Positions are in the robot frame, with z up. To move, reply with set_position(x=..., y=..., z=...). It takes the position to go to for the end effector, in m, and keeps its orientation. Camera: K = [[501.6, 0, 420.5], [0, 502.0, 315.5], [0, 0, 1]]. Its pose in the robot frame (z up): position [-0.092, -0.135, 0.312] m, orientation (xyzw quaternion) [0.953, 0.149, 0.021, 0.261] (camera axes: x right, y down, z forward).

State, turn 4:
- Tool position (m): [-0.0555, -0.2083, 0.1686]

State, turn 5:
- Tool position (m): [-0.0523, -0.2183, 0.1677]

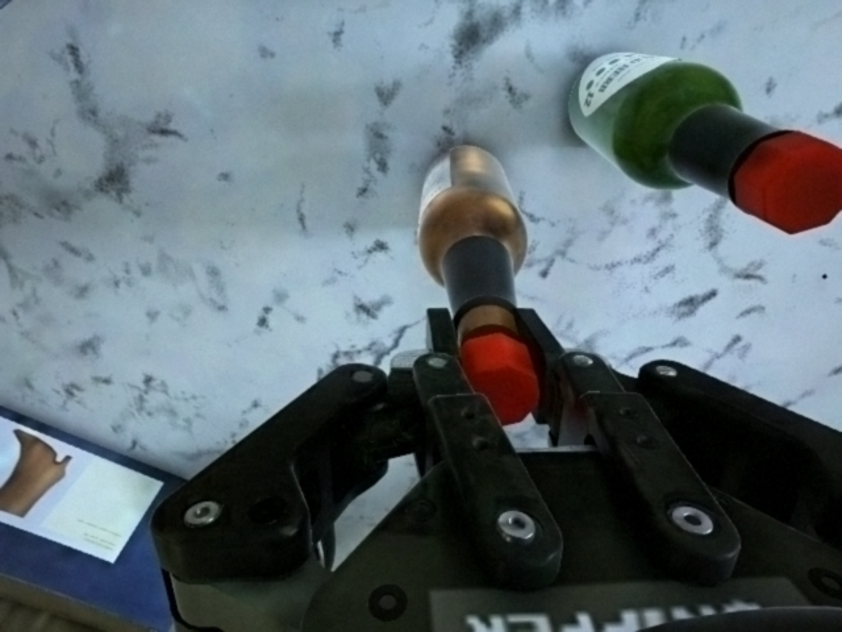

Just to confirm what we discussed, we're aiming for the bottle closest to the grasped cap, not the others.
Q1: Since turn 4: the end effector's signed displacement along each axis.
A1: [0.0032, -0.0100, -0.0009]
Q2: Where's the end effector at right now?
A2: [-0.0523, -0.2183, 0.1677]
